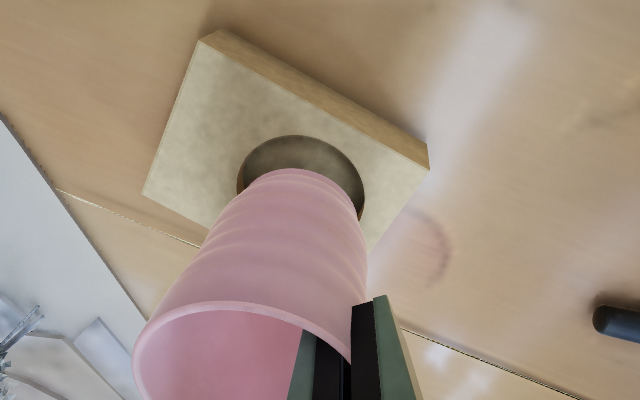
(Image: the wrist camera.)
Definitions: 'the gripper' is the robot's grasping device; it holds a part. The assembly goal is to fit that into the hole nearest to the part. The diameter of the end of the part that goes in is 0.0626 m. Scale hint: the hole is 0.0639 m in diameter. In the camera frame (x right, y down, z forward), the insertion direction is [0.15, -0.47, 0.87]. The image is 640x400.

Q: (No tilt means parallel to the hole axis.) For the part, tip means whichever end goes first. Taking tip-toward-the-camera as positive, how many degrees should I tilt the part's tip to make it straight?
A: -3 degrees
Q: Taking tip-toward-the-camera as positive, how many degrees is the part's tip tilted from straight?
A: 3 degrees
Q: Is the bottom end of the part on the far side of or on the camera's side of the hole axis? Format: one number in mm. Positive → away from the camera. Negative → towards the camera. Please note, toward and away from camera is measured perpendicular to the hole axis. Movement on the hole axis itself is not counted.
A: 11.2
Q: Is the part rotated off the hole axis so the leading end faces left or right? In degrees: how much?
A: left, 2°
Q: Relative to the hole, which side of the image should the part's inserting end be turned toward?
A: Right
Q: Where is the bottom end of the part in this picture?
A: (297, 219)
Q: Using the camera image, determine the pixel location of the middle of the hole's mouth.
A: (299, 196)
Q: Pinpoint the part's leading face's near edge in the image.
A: (316, 171)
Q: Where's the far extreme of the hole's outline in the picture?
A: (280, 245)
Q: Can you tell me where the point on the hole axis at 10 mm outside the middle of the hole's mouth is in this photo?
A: (295, 206)
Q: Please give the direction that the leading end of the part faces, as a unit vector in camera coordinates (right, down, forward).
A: [0.13, -0.53, 0.84]
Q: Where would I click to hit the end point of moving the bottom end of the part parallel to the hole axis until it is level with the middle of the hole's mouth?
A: (299, 216)
